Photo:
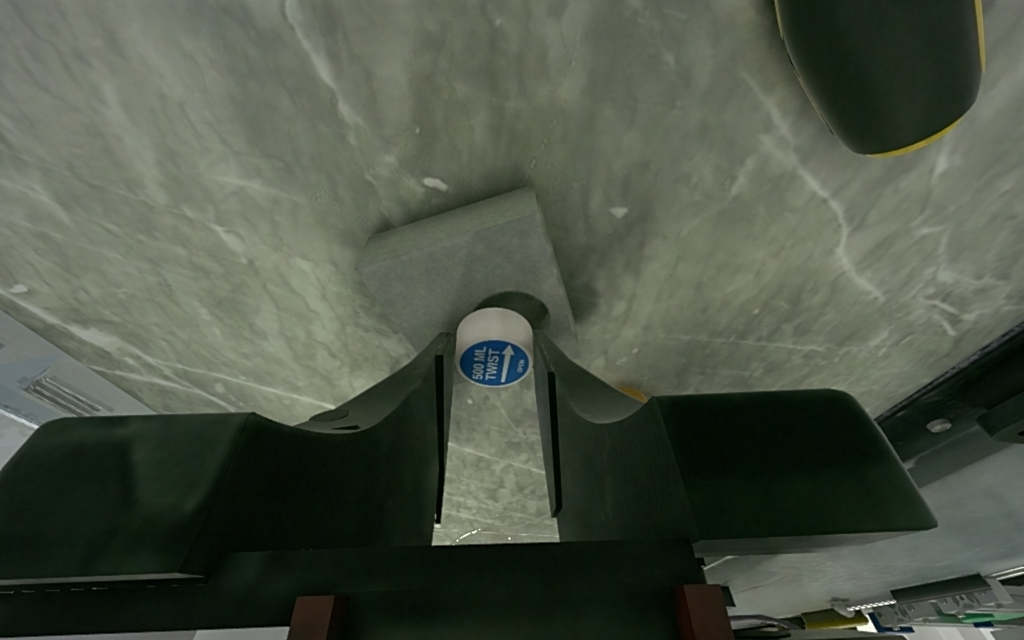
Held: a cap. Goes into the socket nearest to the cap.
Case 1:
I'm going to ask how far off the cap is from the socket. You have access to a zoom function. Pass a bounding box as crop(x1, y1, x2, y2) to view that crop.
crop(360, 250, 550, 440)
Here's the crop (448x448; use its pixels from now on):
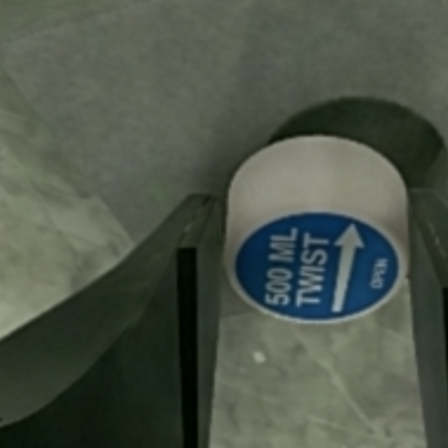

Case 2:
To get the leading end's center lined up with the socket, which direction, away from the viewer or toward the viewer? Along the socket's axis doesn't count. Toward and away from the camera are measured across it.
Toward

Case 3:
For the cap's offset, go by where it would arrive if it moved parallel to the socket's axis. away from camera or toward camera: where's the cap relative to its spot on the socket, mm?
away from camera, 5.1 mm
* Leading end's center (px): (317, 202)
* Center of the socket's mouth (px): (356, 170)
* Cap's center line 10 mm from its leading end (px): (317, 246)
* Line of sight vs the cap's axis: 45°
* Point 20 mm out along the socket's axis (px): (357, 261)
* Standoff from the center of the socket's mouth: 2.6 mm
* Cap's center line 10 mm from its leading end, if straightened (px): (316, 247)
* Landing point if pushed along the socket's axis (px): (318, 191)
